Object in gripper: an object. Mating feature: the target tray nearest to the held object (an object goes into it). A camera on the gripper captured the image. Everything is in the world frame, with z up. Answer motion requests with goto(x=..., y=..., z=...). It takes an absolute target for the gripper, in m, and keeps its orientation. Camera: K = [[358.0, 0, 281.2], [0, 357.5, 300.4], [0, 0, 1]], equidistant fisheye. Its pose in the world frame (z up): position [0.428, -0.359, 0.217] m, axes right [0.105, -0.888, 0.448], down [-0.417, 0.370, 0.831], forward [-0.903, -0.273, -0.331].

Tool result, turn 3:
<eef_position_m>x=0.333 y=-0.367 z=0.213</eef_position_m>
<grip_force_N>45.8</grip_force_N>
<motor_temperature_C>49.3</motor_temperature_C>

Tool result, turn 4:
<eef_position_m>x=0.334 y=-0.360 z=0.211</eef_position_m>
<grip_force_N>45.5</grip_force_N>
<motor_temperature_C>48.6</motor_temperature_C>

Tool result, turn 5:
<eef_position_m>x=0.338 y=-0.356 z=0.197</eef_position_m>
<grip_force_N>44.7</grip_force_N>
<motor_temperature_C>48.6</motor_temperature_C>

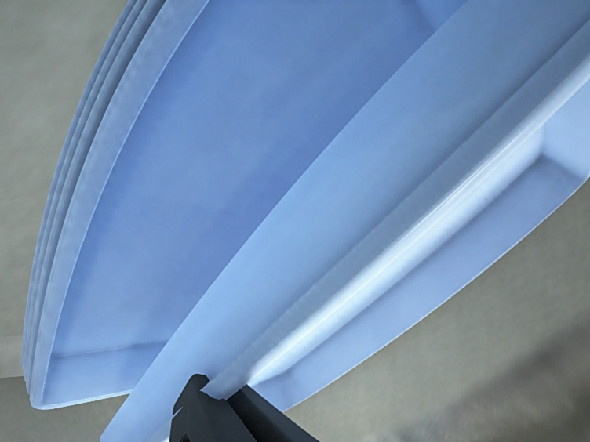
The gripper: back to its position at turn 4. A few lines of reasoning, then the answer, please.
Now at x=0.338 y=-0.356 z=0.197
Move by x=-0.004 y=-0.004 z=0.014
x: 0.338 - 0.004 = 0.334
y: -0.356 - 0.004 = -0.360
z: 0.197 + 0.014 = 0.211
Answer: goto(x=0.334, y=-0.360, z=0.211)
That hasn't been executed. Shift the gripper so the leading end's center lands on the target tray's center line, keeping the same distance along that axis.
goto(x=0.337, y=-0.336, z=0.197)
